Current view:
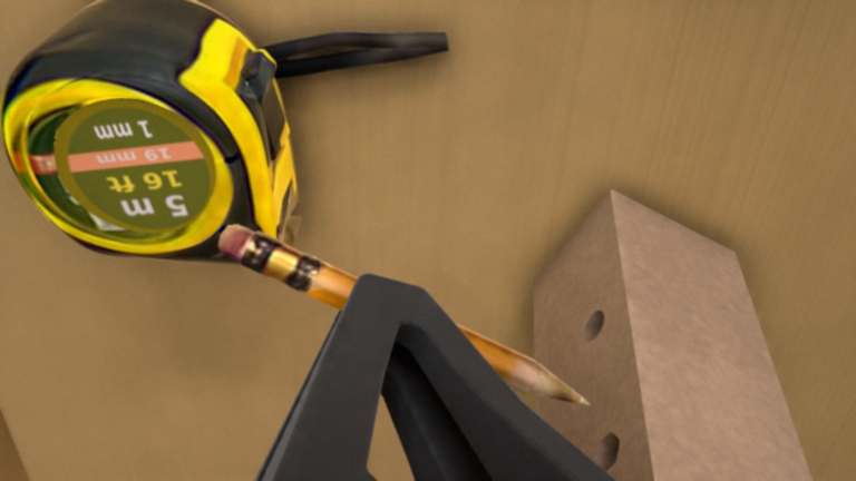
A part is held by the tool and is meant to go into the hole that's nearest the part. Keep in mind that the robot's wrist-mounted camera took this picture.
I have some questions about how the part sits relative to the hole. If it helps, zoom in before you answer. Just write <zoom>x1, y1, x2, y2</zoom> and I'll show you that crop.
<zoom>460, 221, 720, 481</zoom>
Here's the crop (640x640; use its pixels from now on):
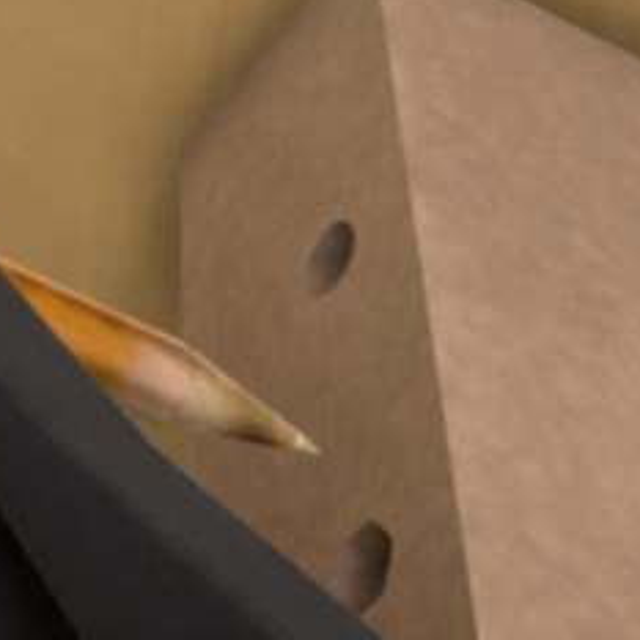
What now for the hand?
Move the part 8.0 mm toward the bottom of the picture and 4.3 mm to the far side. Then slide it straight in.
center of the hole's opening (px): (360, 571)
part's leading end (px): (322, 454)
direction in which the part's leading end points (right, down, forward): [0.88, 0.44, 0.18]
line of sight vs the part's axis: 64 degrees
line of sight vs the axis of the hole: 60 degrees
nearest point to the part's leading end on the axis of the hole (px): (266, 531)
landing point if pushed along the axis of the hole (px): (417, 495)
